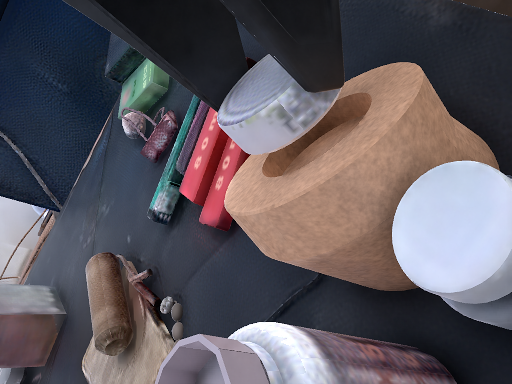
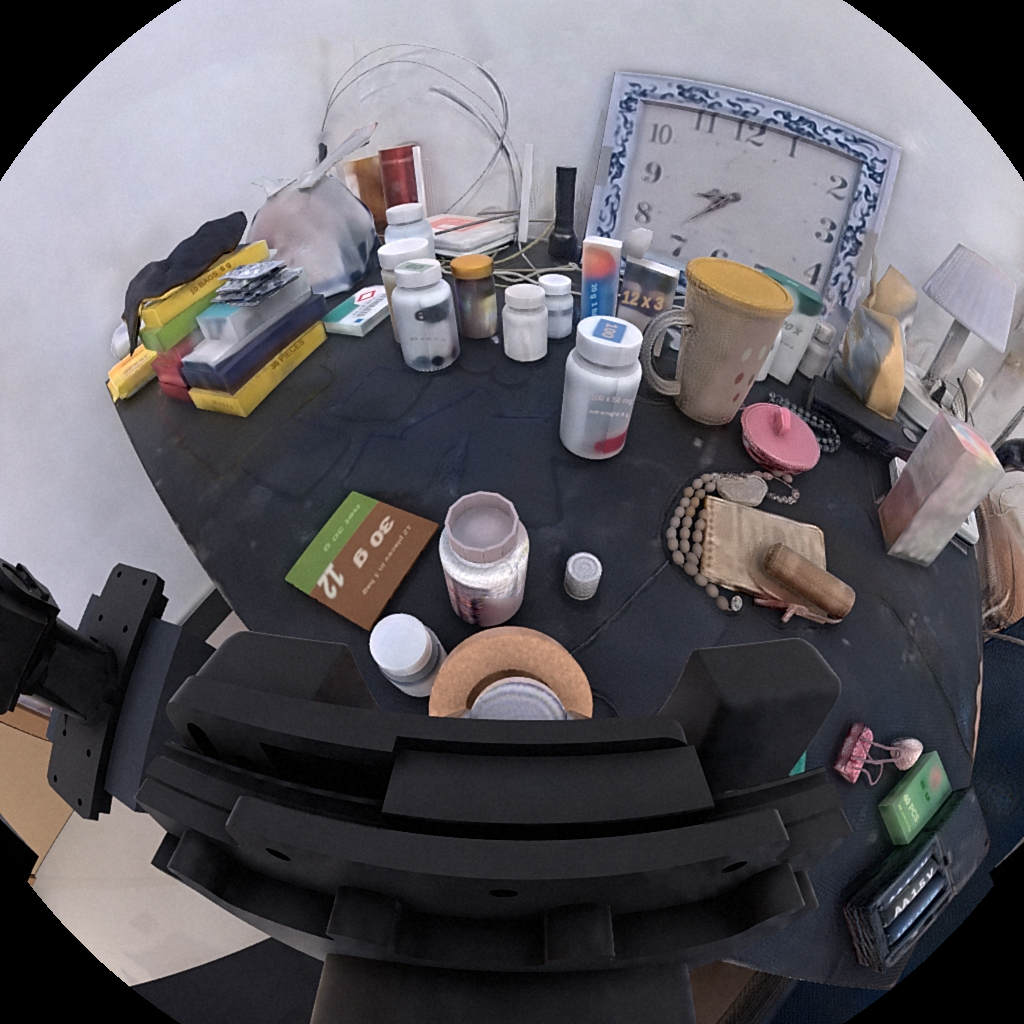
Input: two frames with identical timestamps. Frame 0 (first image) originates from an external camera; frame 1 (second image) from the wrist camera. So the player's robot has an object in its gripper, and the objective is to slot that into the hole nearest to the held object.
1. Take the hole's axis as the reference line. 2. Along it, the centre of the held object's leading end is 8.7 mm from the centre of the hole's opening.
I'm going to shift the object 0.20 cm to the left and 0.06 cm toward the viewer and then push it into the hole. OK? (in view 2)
Not yet. Tilt the object's rear end 4° to the right and 9° away from the viewer, pivoting on its leading end. Then make that move, and slide it straight in.
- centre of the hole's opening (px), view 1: (314, 134)
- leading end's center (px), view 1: (293, 111)
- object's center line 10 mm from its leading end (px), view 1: (272, 86)
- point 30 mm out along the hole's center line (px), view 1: (252, 49)
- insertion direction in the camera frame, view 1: [0.60, 0.74, 0.31]
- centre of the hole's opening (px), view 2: (511, 712)
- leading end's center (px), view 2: (518, 721)
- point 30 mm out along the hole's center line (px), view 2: (516, 743)
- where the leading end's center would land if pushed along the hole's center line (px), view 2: (516, 713)
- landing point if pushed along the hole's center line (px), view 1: (310, 134)
